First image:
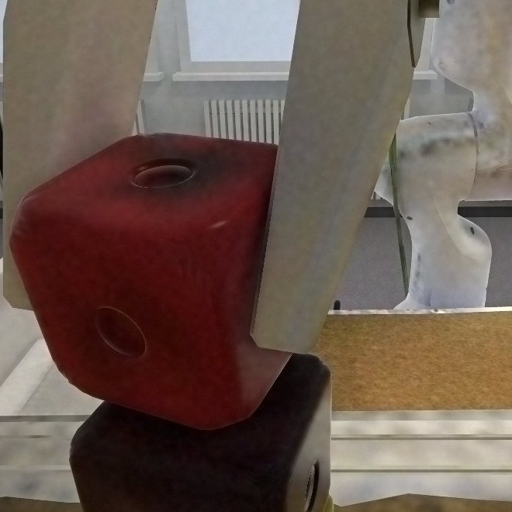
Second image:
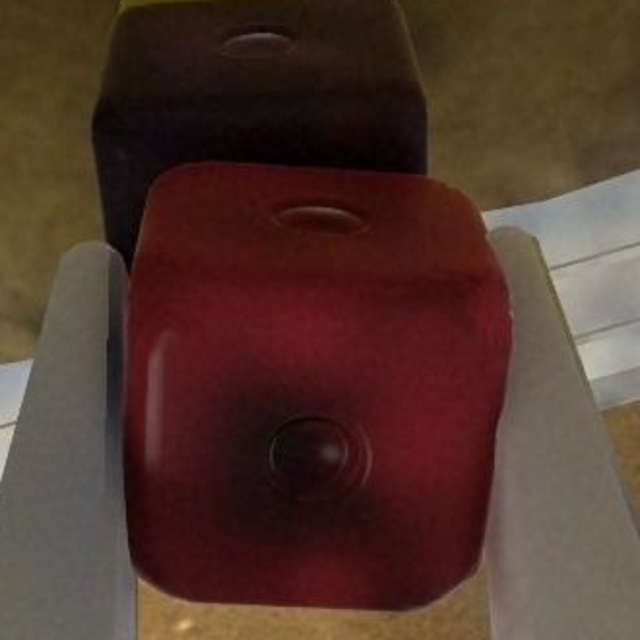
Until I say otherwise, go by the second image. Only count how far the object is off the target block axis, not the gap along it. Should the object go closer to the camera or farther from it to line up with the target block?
Closer

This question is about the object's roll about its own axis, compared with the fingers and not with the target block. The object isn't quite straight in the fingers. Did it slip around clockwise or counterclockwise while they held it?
It slipped around clockwise, 6 degrees.

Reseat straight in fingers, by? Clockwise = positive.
-6°

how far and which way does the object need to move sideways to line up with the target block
4 mm left

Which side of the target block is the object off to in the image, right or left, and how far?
Right, 4 mm

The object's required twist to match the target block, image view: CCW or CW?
CCW

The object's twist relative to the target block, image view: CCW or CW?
CW

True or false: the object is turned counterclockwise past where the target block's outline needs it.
False

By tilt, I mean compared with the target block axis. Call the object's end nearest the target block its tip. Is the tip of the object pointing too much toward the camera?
No
